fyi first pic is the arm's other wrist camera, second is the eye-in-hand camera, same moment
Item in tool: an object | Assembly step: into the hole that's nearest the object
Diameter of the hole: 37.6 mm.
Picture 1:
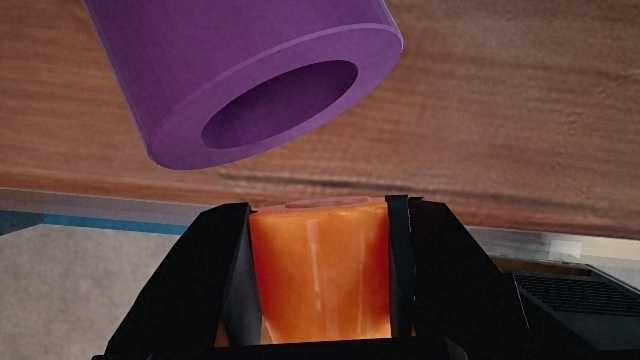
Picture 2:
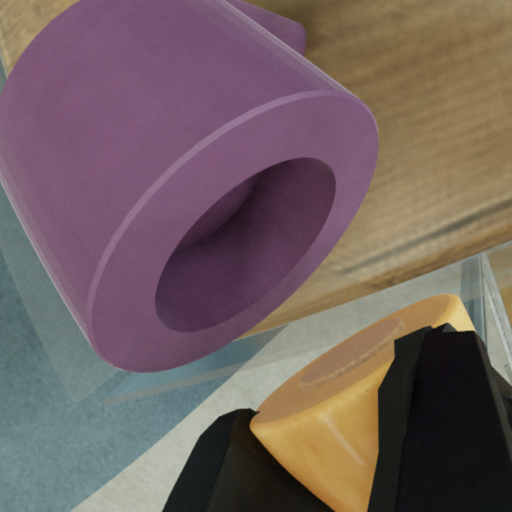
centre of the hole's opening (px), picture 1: (281, 107)
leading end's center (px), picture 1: (322, 199)
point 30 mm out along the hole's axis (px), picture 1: (340, 231)
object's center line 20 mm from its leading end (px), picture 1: (330, 293)
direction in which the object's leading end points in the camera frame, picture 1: [-0.08, -1.00, -0.01]
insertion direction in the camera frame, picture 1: [-0.43, -0.89, 0.17]
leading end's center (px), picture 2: (346, 350)
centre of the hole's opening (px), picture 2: (252, 251)
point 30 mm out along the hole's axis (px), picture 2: (383, 384)
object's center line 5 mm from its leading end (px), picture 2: (364, 377)
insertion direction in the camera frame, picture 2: [-0.70, -0.62, 0.35]
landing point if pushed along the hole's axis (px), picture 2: (251, 253)
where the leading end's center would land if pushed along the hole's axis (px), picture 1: (279, 109)

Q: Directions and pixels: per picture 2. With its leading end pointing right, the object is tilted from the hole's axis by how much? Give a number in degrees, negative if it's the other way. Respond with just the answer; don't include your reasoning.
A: 12.2

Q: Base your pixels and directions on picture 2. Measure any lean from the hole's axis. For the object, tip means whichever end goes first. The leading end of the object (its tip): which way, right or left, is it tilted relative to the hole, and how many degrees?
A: Right, 12.2°

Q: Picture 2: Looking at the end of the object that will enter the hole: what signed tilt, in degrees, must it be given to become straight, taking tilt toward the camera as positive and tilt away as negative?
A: -20.1°

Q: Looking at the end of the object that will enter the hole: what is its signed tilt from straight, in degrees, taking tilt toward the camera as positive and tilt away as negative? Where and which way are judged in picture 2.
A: 20.1°

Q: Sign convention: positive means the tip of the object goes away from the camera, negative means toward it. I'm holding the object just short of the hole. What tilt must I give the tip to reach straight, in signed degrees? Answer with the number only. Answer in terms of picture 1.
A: 10.6

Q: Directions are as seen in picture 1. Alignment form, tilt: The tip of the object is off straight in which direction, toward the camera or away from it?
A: The tip is off straight by 10.6° toward the camera.
